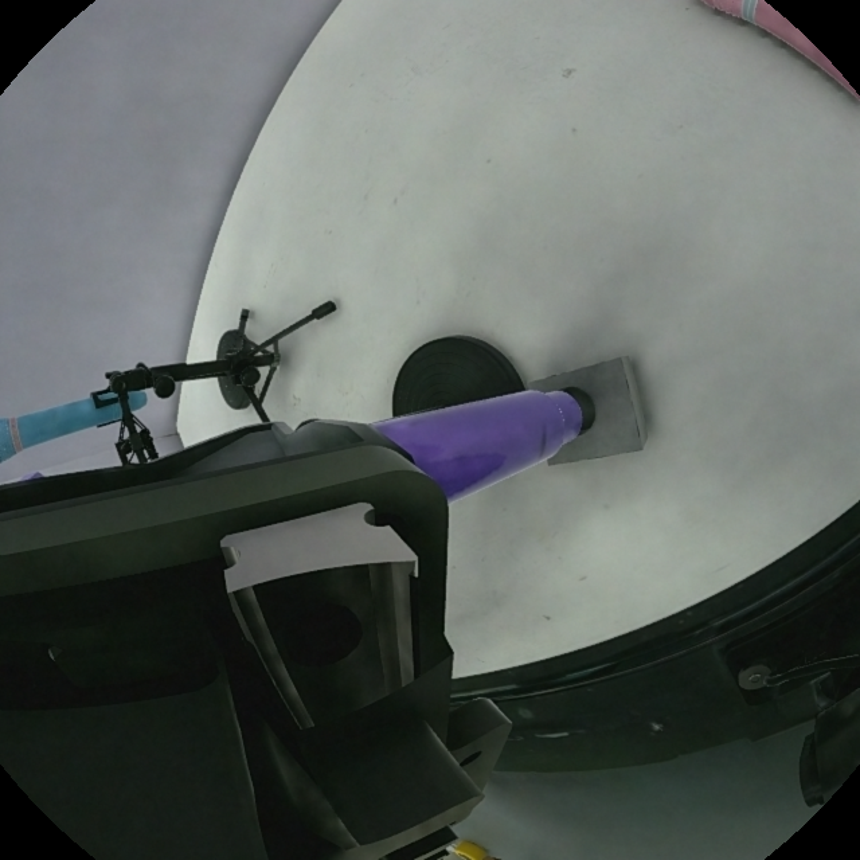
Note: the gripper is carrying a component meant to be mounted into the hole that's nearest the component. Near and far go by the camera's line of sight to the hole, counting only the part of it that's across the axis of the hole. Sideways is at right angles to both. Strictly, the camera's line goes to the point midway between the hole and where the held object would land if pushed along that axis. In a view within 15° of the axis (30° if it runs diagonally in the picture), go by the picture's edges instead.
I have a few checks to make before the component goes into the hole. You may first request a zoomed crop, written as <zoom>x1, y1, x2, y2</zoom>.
<zoom>390, 310, 640, 560</zoom>
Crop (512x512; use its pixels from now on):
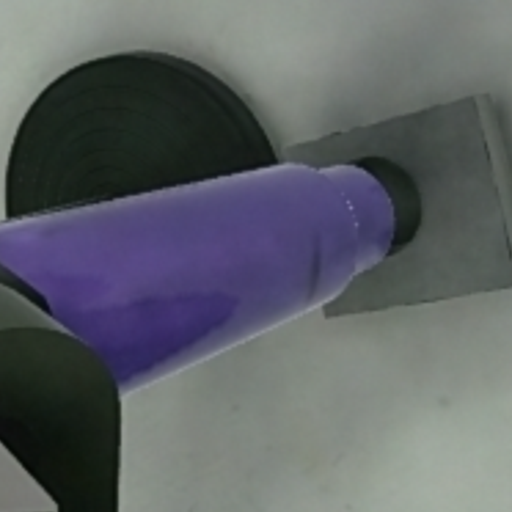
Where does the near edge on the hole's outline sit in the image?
(415, 183)
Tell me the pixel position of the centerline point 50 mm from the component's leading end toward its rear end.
(208, 266)
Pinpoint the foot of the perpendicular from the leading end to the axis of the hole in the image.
(350, 220)
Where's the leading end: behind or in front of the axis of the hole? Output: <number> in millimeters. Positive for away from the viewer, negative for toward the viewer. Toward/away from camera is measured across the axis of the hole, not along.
-0.6
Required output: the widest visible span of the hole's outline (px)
103 px
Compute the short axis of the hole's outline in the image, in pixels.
95 px
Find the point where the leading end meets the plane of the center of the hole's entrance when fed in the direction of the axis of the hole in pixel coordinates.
(373, 205)
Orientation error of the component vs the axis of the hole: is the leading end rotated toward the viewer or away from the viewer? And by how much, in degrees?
Toward, 14°
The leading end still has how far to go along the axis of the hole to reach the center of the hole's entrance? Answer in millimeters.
18.9 mm
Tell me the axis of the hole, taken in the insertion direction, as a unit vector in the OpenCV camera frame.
[0.61, -0.20, 0.77]
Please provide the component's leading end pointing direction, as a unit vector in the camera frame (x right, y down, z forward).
[0.79, -0.21, 0.57]
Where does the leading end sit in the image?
(351, 217)
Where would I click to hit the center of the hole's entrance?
(372, 207)
